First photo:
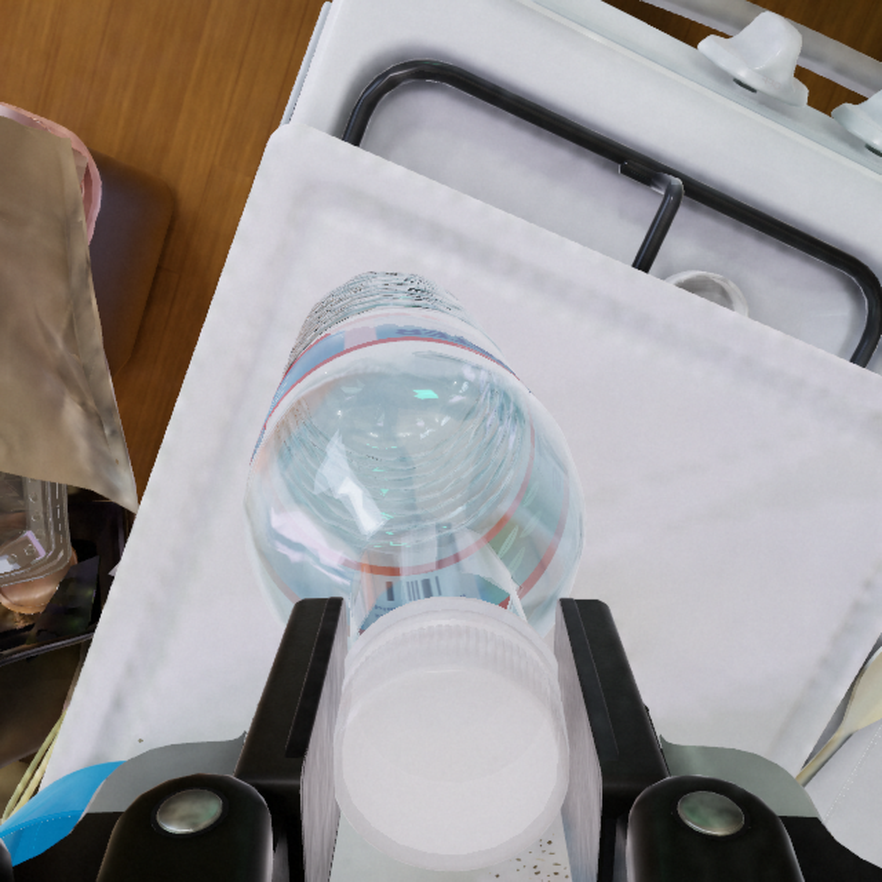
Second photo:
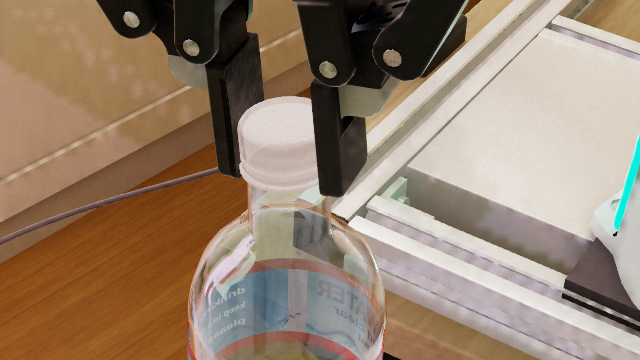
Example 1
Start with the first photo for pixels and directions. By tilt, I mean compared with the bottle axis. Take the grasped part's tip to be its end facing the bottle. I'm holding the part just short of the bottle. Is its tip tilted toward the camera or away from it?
Away from the camera.
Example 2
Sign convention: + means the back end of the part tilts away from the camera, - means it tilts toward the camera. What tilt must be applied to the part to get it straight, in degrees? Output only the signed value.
+2
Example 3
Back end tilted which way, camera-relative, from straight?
Toward the camera.
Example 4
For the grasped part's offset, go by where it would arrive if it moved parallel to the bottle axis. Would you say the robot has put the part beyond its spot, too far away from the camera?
Yes
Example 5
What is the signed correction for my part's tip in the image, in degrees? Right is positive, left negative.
-7°
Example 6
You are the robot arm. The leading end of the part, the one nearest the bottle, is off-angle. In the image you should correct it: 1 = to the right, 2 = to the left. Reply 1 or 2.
2
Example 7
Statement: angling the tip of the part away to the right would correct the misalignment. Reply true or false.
false
